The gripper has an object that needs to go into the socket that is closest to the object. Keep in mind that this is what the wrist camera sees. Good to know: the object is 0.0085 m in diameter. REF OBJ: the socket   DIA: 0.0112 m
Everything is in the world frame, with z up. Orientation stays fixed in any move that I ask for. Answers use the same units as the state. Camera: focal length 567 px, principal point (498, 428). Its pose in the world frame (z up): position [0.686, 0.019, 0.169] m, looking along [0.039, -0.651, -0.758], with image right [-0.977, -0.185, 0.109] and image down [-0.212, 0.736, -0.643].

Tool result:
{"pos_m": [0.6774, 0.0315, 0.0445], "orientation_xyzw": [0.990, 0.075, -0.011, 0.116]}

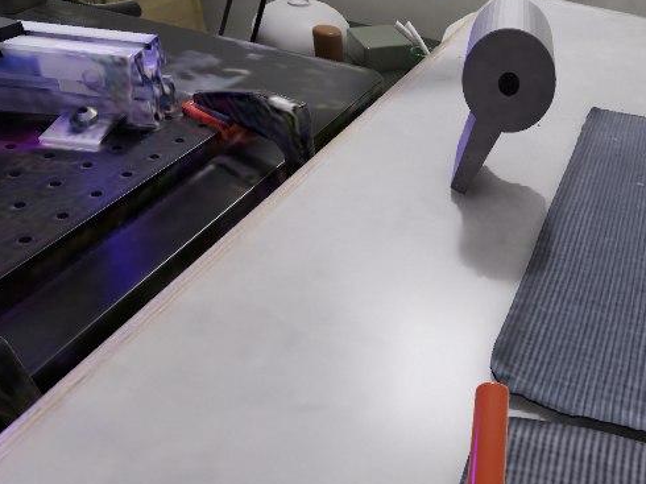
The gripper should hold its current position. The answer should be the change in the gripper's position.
[0.0000, 0.0000, 0.0000]

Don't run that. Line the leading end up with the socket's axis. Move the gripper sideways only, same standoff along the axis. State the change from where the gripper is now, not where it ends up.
[-0.0004, -0.0001, -0.0063]
